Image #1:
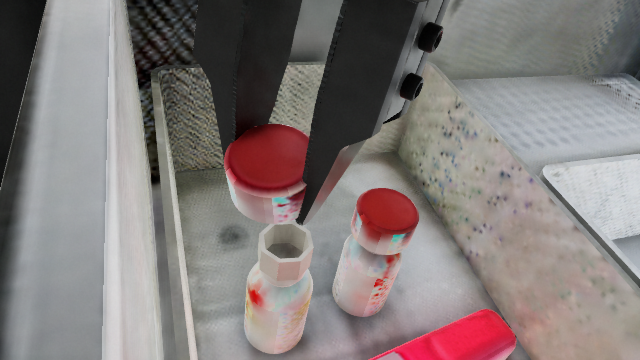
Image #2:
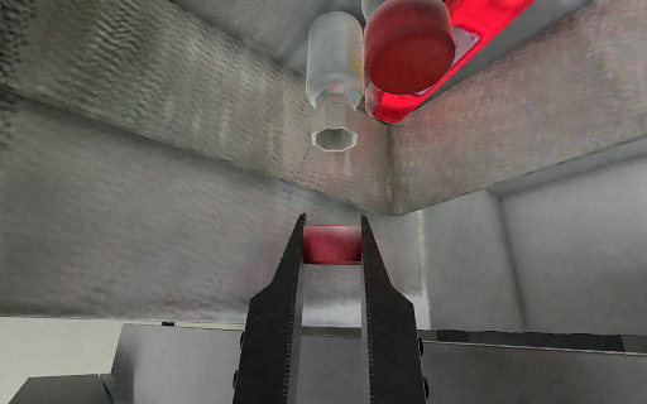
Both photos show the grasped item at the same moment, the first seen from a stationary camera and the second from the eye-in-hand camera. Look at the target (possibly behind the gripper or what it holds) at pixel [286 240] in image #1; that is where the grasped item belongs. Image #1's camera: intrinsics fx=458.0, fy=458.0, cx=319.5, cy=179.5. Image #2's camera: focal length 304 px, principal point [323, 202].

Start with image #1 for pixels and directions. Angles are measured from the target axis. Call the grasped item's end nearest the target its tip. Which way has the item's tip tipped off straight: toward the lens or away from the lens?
Away from the lens, by 11°.
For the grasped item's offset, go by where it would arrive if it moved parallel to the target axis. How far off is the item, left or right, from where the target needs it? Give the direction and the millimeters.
5.2 mm left
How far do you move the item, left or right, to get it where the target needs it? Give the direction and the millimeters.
5.2 mm right
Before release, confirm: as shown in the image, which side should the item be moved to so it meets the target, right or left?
Right
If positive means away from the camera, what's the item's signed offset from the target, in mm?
-8.4 mm
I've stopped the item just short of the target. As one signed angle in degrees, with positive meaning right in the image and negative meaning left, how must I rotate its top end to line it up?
6°
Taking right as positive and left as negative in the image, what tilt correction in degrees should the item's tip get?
-6°
